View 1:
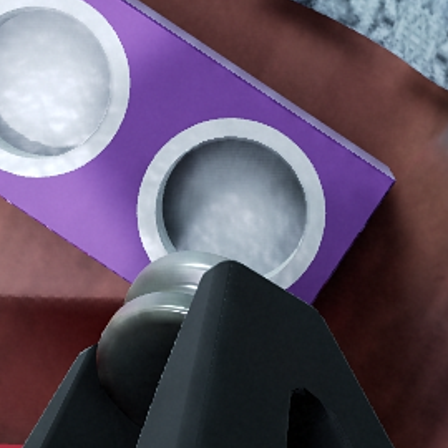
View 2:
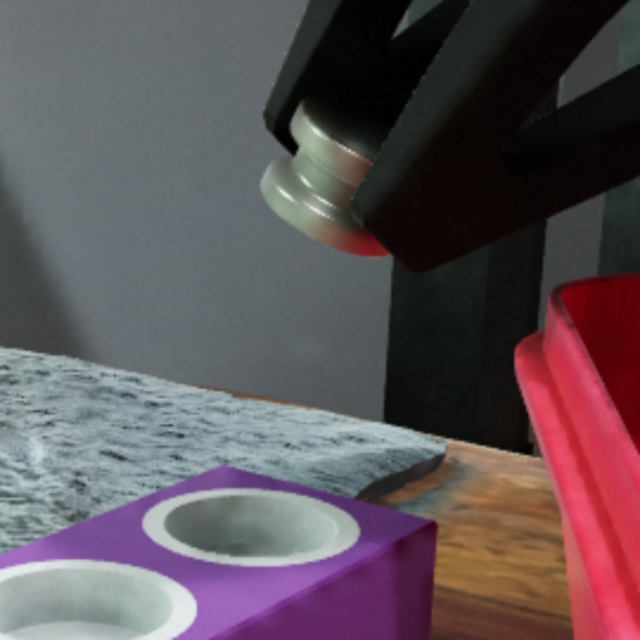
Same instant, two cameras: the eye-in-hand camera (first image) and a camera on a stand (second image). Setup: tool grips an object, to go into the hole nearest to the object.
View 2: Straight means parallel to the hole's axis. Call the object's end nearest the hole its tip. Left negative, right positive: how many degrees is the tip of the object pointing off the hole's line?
-23°
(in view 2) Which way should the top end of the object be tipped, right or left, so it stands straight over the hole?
It should be tipped left.
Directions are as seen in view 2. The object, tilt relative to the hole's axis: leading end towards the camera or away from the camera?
Away
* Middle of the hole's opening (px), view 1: (230, 212)
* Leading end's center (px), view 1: (205, 316)
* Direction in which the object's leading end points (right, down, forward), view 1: [0.23, -0.46, 0.86]
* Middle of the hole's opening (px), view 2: (250, 525)
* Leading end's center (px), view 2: (326, 217)
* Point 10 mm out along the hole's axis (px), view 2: (253, 445)
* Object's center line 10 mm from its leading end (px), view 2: (367, 140)
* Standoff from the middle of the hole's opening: 0.0372 m
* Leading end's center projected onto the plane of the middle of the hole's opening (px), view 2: (311, 526)
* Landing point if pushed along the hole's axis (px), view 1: (235, 265)
